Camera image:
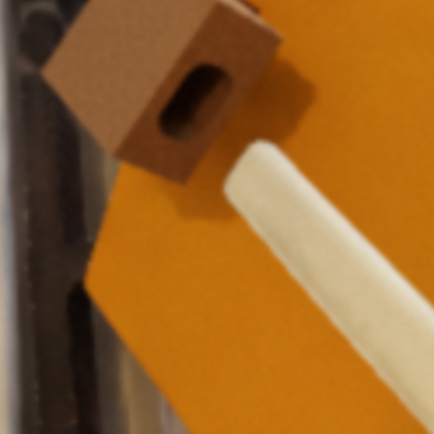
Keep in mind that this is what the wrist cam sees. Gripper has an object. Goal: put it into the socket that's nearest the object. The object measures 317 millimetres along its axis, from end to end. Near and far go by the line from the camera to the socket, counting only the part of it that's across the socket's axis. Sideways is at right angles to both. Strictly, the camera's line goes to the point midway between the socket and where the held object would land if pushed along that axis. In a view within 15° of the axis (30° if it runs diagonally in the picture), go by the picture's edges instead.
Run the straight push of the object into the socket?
Not yet. Move the object 2.0 mm toward the top of the picture and 6.0 mm nearer to the camera. Then slide it straight in.
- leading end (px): (245, 165)
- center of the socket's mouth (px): (195, 103)
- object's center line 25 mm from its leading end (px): (301, 225)
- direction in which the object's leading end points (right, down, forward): [-0.55, -0.46, 0.69]
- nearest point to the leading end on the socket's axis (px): (237, 144)
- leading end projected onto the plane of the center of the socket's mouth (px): (203, 123)
